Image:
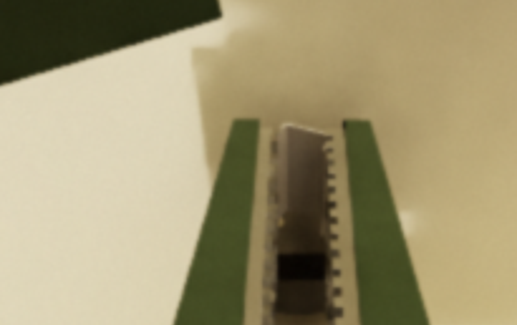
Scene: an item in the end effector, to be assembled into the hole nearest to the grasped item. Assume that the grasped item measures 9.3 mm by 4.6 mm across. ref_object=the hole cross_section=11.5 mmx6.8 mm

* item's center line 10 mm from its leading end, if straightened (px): (301, 180)
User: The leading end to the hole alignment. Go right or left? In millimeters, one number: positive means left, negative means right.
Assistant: 0.7
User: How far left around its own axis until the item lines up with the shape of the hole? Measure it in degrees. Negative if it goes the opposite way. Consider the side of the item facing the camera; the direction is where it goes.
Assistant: -23
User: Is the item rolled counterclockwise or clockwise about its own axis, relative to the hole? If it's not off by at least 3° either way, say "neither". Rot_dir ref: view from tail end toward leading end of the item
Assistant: clockwise
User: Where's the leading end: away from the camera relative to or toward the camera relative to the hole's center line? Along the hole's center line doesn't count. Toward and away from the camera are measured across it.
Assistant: away
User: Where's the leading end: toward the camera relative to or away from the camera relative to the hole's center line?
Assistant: away
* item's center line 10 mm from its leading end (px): (303, 179)
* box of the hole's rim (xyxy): [268, 252, 334, 281]
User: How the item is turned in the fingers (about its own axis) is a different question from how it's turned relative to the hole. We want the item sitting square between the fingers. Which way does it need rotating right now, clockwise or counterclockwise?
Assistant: It needs rotating counterclockwise, by 23°.
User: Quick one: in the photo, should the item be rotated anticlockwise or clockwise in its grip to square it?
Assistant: It should be rotated anticlockwise in its grip.
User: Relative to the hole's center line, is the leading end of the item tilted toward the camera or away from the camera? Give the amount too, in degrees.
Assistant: 1° toward
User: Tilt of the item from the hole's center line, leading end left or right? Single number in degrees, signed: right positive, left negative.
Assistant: -2
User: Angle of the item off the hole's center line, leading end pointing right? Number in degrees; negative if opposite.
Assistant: -2
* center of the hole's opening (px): (301, 266)
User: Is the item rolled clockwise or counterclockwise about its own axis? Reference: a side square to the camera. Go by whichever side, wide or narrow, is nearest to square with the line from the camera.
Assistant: clockwise
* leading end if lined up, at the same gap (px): (301, 253)
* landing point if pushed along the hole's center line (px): (304, 235)
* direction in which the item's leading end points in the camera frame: [-0.01, 0.77, 0.63]
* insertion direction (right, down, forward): [0.03, 0.76, 0.65]
